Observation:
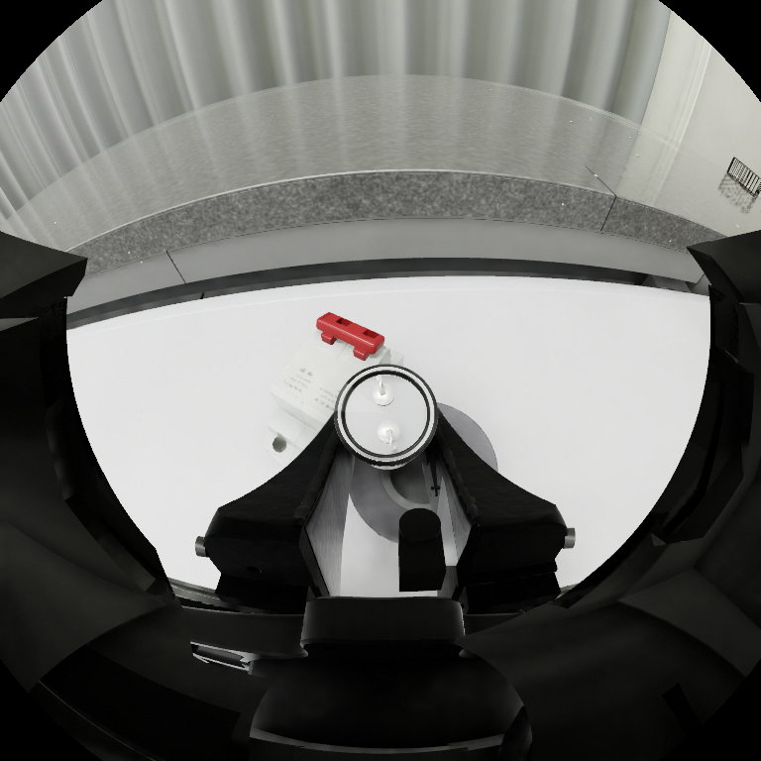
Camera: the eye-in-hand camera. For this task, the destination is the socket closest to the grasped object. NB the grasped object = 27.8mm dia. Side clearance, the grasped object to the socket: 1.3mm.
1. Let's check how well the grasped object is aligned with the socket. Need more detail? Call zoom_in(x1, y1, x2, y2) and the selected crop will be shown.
zoom_in(230, 260, 510, 540)
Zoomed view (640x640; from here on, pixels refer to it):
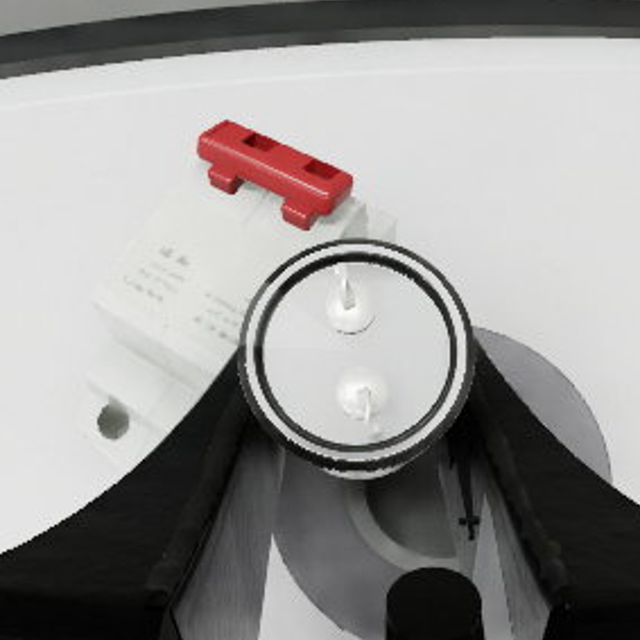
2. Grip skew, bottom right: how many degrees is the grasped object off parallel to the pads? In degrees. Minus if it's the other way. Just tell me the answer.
0
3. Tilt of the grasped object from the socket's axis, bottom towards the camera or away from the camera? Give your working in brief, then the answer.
Bottom at [359, 398]
30 mm back along its center line: [357, 369]
If it were straight, that would be at [355, 323]
The difference has a component of 43.5 px towards the camera
At about 6.81 px/mm, that's 43.5 / 6.81 = 6.4 mm
Its back end leans asin(6.4 / 30) = 12° that way, so its bottom points away from the camera
Answer: away
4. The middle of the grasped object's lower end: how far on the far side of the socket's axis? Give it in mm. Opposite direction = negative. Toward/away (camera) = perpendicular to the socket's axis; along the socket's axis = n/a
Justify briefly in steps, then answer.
Bottom at [359, 398], socket at [442, 480]
Gap along the axis ≈ 18.7 mm
Pushed straight in, it lands at [361, 431]
Its miss has a component of 38.1 px away from the camera
Scale that way ≈ 4.93 px/mm
Offset = 38.1 / 4.93 = 7.7 mm
Answer: 7.7
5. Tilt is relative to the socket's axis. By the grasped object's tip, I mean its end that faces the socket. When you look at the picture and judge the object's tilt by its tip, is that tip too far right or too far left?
The tip is too far left.
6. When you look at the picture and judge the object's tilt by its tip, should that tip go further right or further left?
The tip should go further right.
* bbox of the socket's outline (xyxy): [363, 406, 520, 558]
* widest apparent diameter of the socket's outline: 157 px
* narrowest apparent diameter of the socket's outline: 151 px
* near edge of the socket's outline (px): [433, 557]
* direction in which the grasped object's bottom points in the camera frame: [0.03, 0.29, 0.96]
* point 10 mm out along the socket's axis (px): [447, 467]
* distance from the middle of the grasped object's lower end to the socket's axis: 18.7 mm
